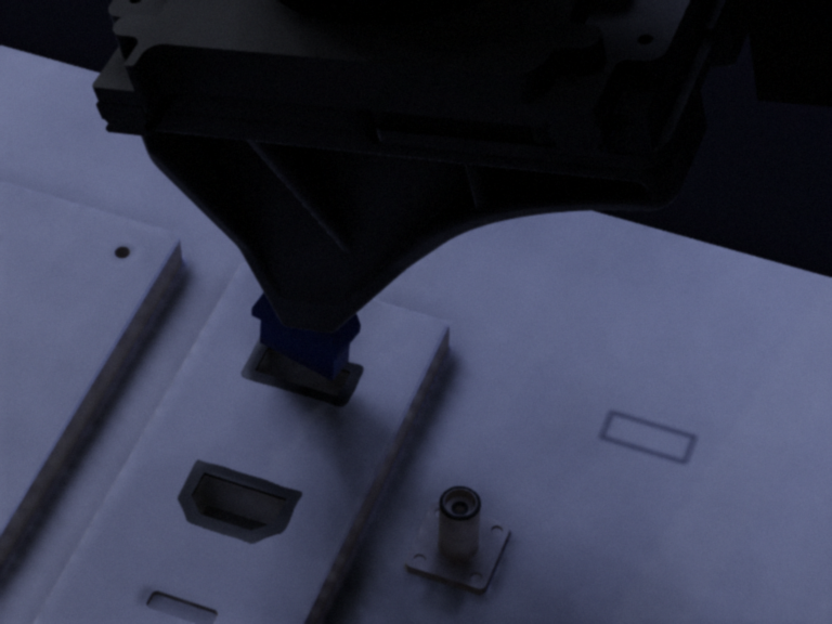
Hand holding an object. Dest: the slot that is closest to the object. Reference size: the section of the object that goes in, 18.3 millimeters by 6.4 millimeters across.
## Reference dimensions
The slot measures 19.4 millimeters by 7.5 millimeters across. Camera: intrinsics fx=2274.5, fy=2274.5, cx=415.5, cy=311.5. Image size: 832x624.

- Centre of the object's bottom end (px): x=304, y=351
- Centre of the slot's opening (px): x=302, y=371
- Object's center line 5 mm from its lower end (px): x=304, y=337
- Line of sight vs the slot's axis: 39°
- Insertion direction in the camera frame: [-0.01, 0.65, 0.76]
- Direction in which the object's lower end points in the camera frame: [-0.08, 0.64, 0.77]
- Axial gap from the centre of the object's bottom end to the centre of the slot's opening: 0.0071 m
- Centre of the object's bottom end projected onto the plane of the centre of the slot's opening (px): x=304, y=373
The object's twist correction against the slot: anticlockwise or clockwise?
The twist correction is anticlockwise.
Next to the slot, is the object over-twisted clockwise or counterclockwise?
clockwise
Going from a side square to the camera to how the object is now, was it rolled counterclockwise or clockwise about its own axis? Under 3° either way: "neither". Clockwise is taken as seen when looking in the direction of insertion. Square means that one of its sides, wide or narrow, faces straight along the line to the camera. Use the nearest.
Clockwise
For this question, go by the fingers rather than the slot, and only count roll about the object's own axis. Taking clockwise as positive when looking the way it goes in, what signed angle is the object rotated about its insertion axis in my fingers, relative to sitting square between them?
10°
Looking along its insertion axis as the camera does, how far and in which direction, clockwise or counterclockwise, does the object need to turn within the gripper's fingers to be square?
It needs to turn 10° counterclockwise in the fingers.
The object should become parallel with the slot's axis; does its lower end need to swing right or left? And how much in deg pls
Right, 4°
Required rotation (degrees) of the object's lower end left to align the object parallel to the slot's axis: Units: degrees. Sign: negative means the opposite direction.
-4
